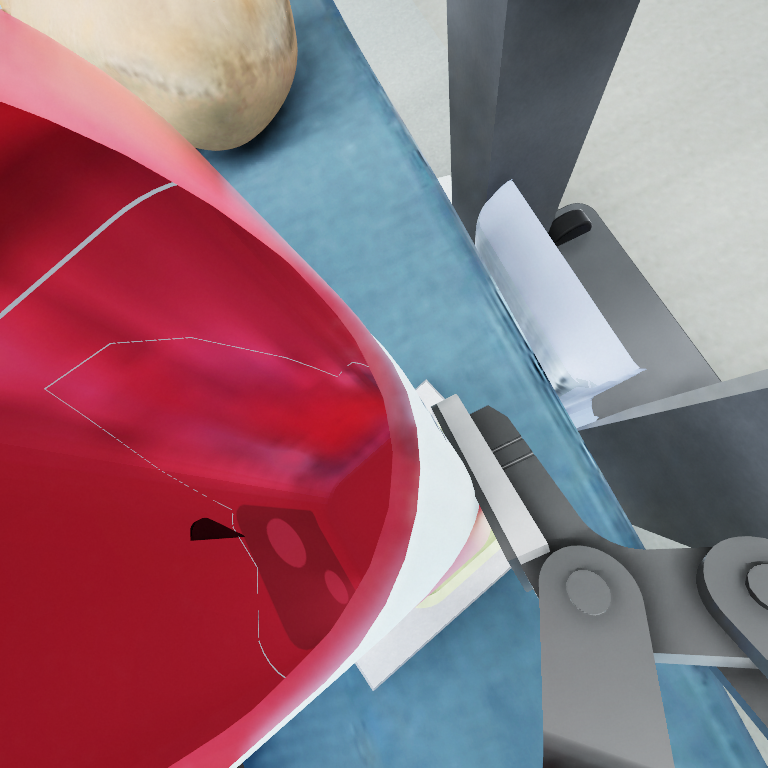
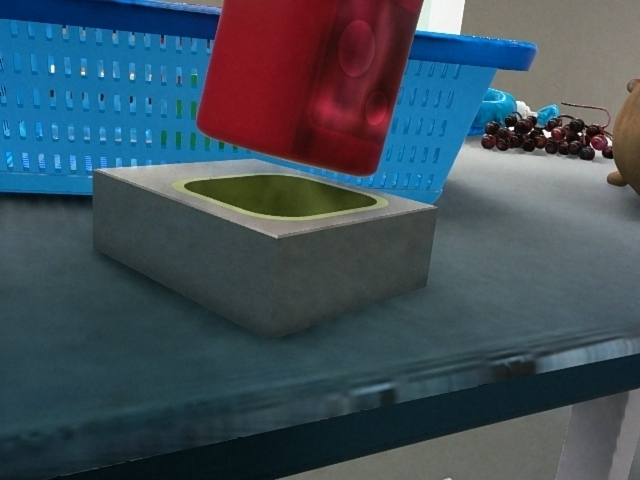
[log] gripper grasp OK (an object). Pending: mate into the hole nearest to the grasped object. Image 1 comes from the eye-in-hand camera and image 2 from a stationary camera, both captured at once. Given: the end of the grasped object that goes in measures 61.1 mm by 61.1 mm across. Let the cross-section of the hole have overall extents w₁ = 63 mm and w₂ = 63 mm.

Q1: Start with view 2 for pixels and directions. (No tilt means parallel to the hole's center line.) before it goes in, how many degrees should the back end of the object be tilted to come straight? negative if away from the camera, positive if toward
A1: +7°
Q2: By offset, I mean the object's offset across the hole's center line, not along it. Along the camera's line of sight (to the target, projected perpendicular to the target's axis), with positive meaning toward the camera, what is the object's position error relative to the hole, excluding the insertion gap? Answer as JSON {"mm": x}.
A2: {"mm": -5.0}
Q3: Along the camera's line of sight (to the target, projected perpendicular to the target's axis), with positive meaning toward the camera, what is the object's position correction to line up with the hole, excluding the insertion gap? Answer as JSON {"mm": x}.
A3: {"mm": 5.0}
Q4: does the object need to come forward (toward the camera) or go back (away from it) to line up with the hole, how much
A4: forward, 5.0 mm
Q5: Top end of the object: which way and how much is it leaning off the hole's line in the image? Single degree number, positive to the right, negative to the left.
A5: 10°
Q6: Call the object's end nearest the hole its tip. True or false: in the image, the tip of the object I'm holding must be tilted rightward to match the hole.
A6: True
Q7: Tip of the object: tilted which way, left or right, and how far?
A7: 10° to the left
